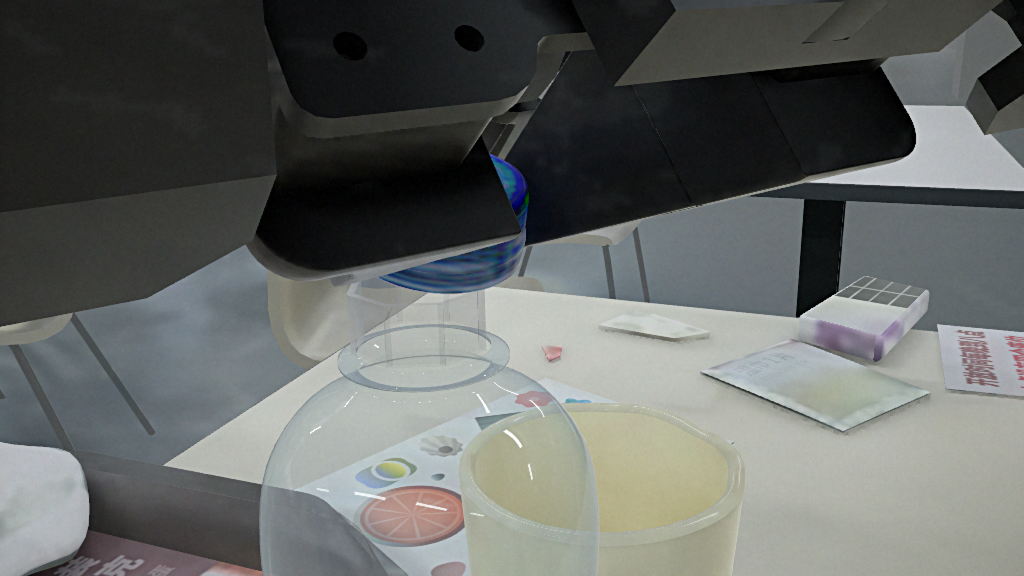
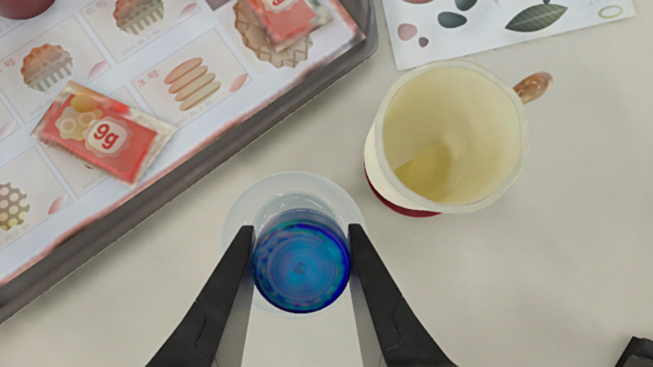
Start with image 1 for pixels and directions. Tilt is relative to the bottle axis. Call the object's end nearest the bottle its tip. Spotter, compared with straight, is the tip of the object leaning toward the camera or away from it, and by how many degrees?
Away from the camera, 15°
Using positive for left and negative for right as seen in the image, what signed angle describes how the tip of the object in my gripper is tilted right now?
7°
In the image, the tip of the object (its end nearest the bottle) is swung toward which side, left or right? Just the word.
left
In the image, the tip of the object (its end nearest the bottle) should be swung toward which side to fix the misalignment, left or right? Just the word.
right
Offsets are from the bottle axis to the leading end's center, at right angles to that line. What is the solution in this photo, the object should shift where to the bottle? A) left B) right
A
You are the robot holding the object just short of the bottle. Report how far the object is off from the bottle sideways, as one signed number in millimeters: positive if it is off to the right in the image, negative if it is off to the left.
+4.0 mm
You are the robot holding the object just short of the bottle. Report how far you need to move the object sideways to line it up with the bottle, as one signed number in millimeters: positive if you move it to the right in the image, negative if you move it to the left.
-4.0 mm
